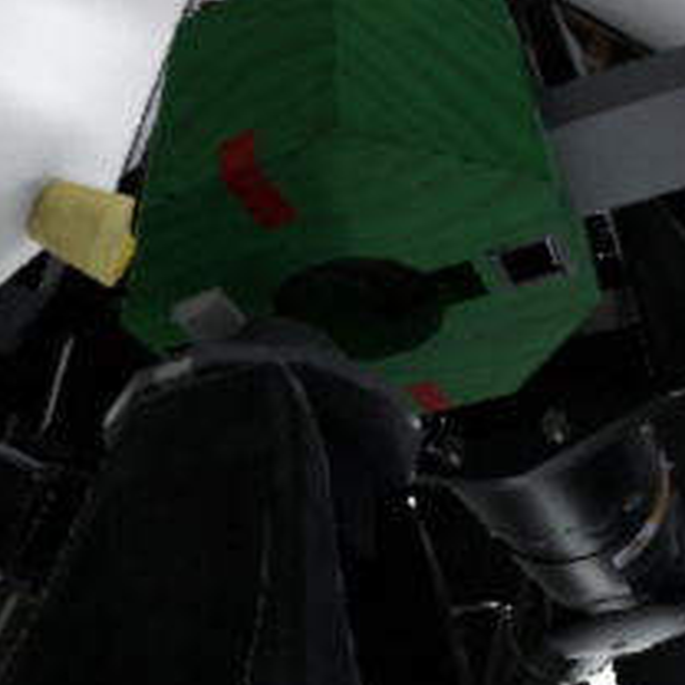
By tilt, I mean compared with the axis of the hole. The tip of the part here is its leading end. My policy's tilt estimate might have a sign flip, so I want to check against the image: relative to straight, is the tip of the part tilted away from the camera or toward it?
The tip is tilted away from the camera.

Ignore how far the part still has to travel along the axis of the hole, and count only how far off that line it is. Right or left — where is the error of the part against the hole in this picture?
Left

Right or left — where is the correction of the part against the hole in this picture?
Right

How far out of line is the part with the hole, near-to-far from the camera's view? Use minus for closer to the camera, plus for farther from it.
+1 mm

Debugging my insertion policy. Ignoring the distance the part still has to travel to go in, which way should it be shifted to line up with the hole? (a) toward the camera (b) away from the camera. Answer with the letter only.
a

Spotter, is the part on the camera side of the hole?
No
